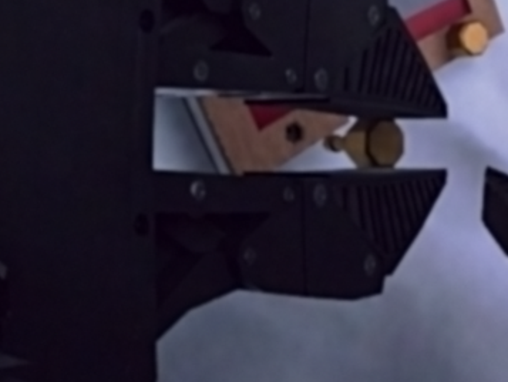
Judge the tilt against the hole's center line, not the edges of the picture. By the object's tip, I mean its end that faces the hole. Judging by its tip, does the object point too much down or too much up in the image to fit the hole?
down

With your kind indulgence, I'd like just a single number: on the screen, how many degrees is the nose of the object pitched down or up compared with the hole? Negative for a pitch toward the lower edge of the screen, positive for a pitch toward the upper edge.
-2°

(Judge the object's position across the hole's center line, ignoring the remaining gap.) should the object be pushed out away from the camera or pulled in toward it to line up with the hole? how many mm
pushed out away from the camera, 3 mm

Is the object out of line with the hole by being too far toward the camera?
Yes

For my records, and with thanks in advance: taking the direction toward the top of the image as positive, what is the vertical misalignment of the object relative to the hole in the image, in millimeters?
-3 mm

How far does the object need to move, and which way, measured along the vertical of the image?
3 mm toward the top

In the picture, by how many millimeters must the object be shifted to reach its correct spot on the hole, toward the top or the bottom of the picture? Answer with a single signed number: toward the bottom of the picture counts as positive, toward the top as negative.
-3 mm

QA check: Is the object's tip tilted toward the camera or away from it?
The tip is tilted 3° toward the camera.
